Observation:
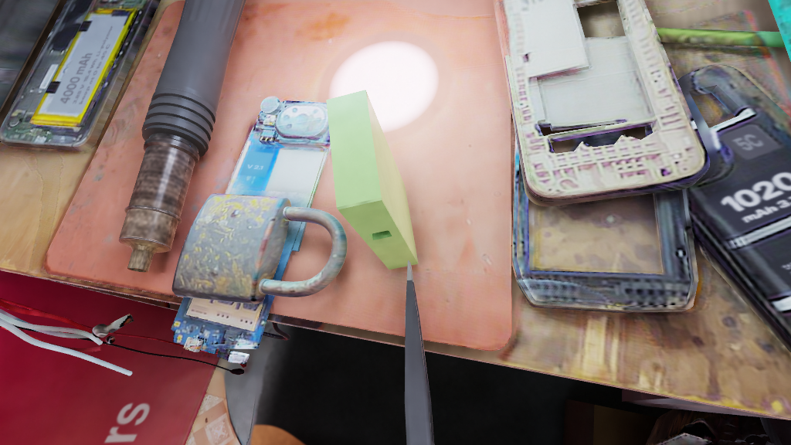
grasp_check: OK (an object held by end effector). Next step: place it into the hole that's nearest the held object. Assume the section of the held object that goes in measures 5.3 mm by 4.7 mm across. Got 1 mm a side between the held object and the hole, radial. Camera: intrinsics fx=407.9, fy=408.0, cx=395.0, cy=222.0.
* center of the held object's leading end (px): (409, 261)
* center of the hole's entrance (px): (380, 235)
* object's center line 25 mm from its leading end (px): (413, 336)
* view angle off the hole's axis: 69 deg
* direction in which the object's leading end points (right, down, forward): [-0.04, -0.92, 0.40]
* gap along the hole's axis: 11.7 mm
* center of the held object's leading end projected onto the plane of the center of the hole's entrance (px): (404, 230)
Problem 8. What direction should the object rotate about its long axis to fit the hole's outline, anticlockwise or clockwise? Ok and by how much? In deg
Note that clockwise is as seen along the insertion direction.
Can't tell exactly from this view: probably between 11 deg clockwise and 20 deg anticlockwise. A closer look or another angle would help.
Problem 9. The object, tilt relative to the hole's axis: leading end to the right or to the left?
right
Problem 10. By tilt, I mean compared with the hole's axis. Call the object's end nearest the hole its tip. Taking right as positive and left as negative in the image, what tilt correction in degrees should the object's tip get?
-6°
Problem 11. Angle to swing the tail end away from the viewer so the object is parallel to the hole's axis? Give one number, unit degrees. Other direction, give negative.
1
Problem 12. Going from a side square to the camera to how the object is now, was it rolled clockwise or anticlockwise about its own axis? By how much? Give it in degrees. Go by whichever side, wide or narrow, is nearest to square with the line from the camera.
Hard to tell from this view: probably between 6 deg anticlockwise and 36 deg anticlockwise. I'd look again from closer, or from another side.
